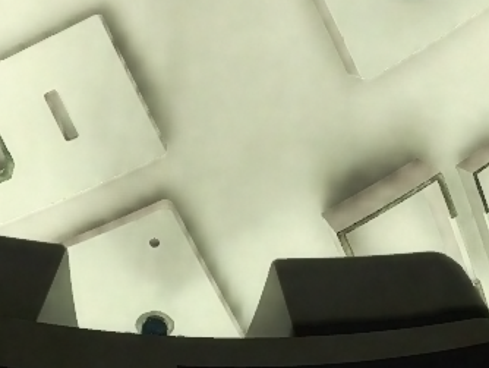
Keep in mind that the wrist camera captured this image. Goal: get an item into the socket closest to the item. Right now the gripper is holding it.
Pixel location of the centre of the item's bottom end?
[154, 328]
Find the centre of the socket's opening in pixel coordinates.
[155, 325]
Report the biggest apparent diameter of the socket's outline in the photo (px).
26
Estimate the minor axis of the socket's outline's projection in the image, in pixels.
21
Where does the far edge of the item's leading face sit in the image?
[153, 339]
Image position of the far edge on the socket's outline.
[154, 336]
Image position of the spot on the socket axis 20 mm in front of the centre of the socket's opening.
[153, 356]
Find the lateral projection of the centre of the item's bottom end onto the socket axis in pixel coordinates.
[153, 347]
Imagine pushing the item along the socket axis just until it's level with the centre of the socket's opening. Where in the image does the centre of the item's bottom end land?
[156, 307]
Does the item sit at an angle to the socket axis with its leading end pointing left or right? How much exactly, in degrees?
Hard to tell from this view: somewhere between 5° left and 26° right. A closer look or another angle would help.
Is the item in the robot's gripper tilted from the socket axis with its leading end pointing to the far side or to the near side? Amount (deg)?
Can't tell exactly from this view: somewhere between 19° to the near side and 12° to the far side. A closer look or another angle would help.
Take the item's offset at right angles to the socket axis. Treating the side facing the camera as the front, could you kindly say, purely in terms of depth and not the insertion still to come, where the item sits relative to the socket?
In front of it
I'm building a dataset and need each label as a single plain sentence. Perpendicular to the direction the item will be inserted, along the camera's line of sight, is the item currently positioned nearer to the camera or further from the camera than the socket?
It is positioned nearer to the camera.
